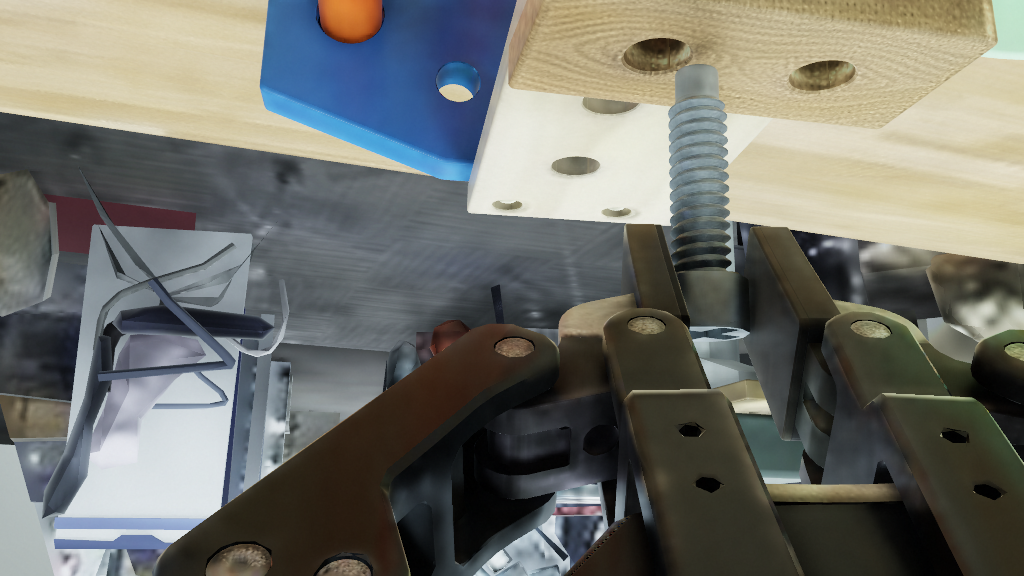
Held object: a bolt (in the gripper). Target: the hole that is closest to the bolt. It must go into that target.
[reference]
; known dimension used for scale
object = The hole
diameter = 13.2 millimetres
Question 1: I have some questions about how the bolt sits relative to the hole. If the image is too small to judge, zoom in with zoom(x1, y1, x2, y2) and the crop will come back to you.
zoom(570, 0, 840, 270)
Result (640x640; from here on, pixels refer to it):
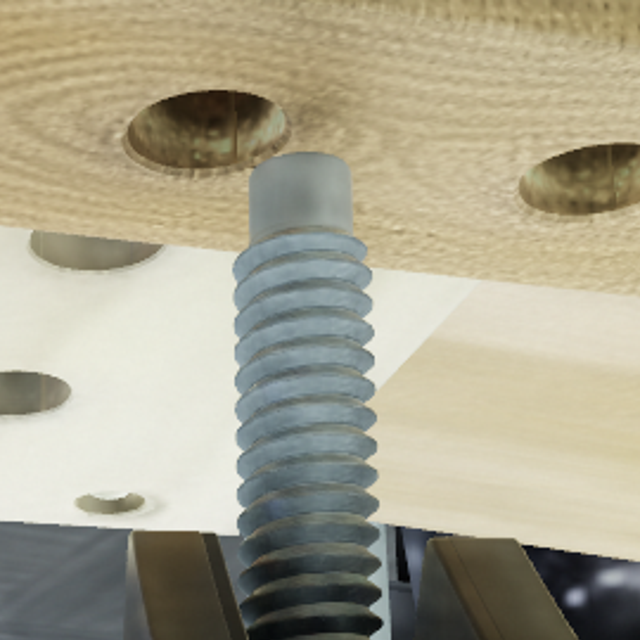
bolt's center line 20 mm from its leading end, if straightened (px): (309, 394)
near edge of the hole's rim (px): (203, 93)
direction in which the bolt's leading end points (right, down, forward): [0.02, -0.98, 0.21]
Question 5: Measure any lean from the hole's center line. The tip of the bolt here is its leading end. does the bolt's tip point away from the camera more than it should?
no
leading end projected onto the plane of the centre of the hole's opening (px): (297, 124)
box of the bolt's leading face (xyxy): [248, 148, 351, 193]
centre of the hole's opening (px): (206, 135)
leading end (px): (299, 171)
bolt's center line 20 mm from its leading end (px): (304, 400)
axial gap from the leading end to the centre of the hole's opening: 4.4 mm
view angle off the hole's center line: 60°
